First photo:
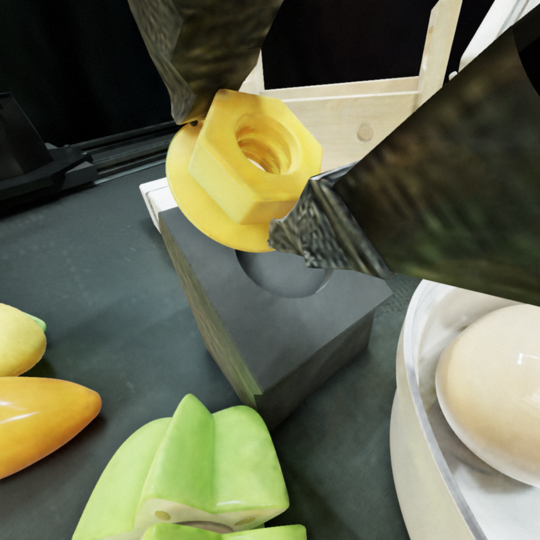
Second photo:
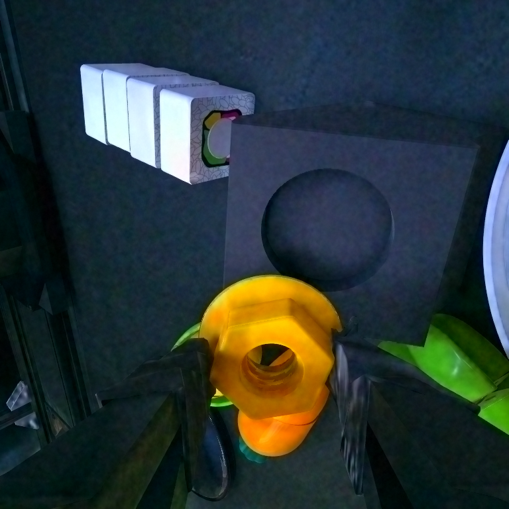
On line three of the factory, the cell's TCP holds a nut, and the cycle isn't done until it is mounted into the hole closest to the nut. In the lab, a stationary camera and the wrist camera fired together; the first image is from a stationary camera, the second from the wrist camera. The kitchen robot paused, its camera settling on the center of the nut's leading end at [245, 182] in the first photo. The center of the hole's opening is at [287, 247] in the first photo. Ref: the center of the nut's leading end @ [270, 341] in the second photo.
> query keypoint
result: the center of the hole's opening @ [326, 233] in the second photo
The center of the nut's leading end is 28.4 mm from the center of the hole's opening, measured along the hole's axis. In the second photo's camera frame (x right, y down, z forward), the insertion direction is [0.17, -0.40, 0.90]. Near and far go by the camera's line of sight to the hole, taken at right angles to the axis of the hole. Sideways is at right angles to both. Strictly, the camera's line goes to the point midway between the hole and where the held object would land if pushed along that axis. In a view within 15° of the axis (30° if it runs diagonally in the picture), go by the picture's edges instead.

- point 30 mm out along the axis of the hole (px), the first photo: [329, 189]
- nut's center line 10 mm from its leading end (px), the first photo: [264, 152]
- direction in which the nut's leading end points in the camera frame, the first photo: [-0.44, 0.31, 0.84]
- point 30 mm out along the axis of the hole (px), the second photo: [322, 284]
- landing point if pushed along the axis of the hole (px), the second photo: [283, 285]
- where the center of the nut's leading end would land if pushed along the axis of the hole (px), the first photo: [226, 242]
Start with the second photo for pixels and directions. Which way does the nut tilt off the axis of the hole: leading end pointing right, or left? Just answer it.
left
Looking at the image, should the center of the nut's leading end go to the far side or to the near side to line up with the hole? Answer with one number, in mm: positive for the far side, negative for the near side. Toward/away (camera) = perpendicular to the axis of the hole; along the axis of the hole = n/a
-18.4
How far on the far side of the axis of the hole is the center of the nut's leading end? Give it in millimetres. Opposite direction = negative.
18.4
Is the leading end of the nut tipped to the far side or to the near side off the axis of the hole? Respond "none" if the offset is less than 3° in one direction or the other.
far side
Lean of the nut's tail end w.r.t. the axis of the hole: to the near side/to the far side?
near side
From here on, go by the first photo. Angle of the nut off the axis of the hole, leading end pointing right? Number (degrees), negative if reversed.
-10
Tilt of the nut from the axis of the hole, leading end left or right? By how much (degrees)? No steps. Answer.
left, 10°
